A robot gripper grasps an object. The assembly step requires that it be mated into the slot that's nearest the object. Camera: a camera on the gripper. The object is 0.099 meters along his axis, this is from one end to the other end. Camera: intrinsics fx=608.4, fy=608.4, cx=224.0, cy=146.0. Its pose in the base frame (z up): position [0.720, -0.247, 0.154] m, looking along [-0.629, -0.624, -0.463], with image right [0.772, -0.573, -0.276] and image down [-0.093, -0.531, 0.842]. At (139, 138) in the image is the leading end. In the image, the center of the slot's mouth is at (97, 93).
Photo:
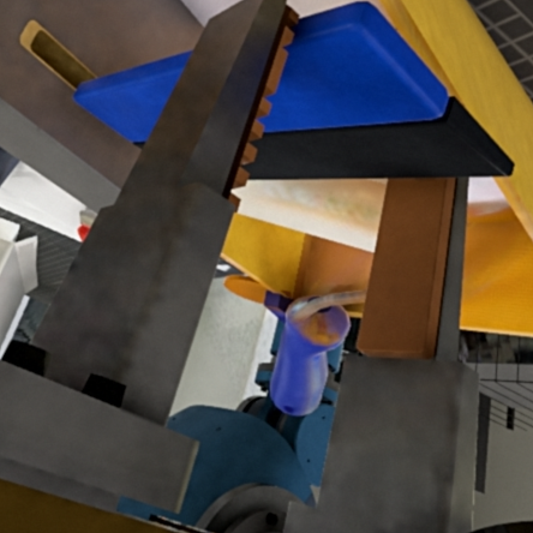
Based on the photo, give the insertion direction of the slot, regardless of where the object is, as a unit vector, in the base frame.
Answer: [-1.00, 0.03, 0.00]
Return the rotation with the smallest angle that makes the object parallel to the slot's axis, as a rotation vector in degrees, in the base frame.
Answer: [0, 9, -11]
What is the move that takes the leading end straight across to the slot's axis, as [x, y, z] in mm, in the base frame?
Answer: [0.4, 12.3, -8.9]
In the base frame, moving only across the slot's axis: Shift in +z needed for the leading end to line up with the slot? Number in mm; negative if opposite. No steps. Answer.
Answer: -8.9
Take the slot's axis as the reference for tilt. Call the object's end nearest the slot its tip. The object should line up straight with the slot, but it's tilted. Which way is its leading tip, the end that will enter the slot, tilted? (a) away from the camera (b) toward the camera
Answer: a
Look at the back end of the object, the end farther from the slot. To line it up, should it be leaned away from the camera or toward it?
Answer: Away
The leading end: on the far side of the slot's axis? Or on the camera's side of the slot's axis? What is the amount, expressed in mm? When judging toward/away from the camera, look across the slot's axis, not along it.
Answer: 3.4 mm to the far side
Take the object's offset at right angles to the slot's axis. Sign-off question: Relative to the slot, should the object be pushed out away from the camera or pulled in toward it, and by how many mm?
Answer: In toward the camera, 3.4 mm
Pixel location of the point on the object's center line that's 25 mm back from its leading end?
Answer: (189, 133)
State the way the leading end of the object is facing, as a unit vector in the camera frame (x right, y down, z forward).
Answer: [-0.62, 0.04, 0.78]
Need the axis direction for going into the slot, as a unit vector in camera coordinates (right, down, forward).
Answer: [-0.79, 0.07, 0.61]
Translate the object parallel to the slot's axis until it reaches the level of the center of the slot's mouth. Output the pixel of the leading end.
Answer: (114, 141)
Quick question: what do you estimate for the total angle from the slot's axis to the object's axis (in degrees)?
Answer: 14
